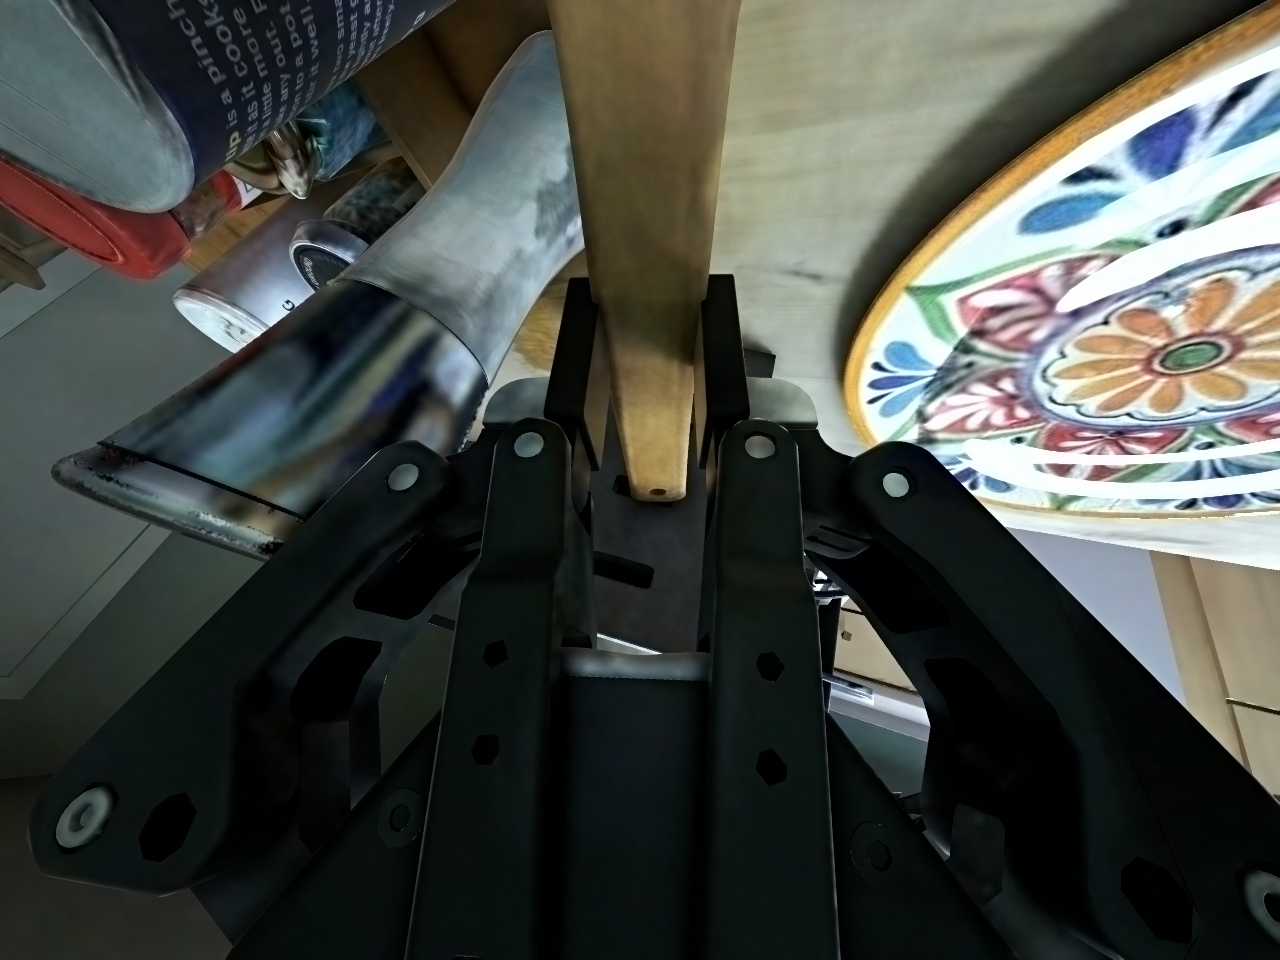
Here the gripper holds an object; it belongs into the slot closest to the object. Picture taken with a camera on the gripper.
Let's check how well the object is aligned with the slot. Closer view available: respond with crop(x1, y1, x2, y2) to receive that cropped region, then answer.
crop(560, 360, 750, 550)
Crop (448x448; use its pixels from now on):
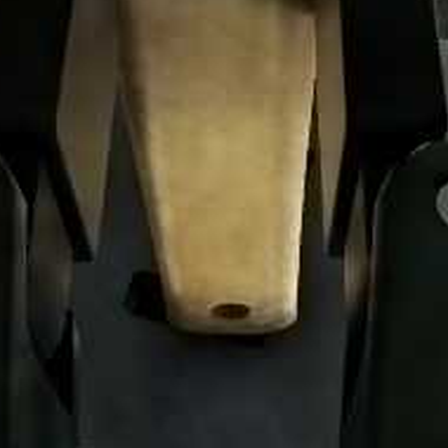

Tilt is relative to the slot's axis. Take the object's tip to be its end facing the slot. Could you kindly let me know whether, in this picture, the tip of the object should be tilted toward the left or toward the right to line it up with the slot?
The tip should be tilted toward the left.

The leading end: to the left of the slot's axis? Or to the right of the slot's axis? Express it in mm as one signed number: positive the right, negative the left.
7.9

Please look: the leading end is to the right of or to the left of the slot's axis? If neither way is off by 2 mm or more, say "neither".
Right

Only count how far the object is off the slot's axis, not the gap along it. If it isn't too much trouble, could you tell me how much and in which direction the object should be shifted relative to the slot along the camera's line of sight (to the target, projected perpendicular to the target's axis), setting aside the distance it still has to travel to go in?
3.5 mm away from the camera

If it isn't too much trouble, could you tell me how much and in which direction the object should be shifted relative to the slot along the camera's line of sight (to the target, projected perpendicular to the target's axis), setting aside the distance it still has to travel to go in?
3.5 mm away from the camera

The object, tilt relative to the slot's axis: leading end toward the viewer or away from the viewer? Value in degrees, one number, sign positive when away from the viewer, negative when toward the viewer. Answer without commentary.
4

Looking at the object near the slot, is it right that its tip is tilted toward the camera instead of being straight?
No

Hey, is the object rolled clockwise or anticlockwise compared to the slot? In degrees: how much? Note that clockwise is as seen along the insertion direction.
15° anticlockwise

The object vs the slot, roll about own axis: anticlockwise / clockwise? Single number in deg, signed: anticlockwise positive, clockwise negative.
15

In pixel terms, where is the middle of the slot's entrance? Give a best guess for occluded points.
(197, 307)

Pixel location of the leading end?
(232, 322)

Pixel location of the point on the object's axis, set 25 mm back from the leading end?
(230, 279)

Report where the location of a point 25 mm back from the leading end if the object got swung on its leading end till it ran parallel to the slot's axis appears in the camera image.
(239, 272)

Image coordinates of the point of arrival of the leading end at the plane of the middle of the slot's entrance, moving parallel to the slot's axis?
(231, 326)
